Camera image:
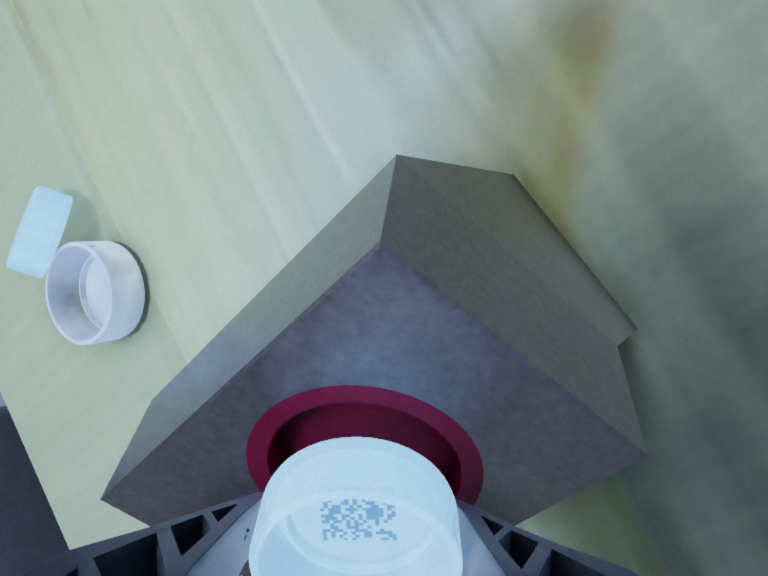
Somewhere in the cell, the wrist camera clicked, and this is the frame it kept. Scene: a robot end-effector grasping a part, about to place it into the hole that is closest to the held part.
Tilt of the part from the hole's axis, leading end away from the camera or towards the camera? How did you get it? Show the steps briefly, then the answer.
If it were straight, the part would be seen about 54° from end-on
It's seen about 47° from end-on
Its rear end leans 54 - 47 = 7° towards the camera, so its leading end points away from the camera
=> Away
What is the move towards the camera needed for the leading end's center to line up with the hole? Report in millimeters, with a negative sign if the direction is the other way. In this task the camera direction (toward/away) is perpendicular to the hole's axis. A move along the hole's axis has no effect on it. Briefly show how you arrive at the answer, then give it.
Leading end at (359, 506), hole at (363, 471)
Gap along the axis ≈ 11.0 mm
Pushed straight in, it lands at (367, 455)
Its miss has a component of 17.1 px towards the camera
Scale that way ≈ 3.56 px/mm
Offset = 17.1 / 3.56 = 4.8 mm
=> -4.8
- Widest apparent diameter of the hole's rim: 196 px
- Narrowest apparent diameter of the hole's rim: 126 px
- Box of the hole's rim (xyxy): [267, 402, 461, 530]
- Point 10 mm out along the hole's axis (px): (356, 518)
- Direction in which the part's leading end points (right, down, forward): [0.02, -0.48, 0.88]
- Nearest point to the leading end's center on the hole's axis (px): (355, 523)
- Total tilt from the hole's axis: 8°
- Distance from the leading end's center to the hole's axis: 4.8 mm
